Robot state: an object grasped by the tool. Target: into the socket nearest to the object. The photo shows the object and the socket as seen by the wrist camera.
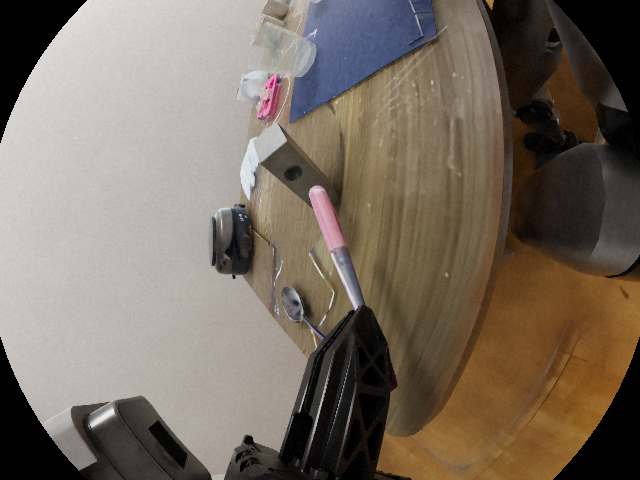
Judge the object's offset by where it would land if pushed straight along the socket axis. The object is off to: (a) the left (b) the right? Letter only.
b
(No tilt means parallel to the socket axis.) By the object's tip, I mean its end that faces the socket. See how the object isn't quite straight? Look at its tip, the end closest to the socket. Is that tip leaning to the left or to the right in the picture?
Right
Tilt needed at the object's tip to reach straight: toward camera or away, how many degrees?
Away, 7.6°
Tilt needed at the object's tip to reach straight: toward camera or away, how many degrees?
Away, 7.6°
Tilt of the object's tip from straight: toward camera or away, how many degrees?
Toward, 7.6°
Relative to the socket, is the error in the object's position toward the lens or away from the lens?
Toward the lens
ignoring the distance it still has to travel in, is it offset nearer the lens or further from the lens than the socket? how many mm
nearer the lens, 8 mm
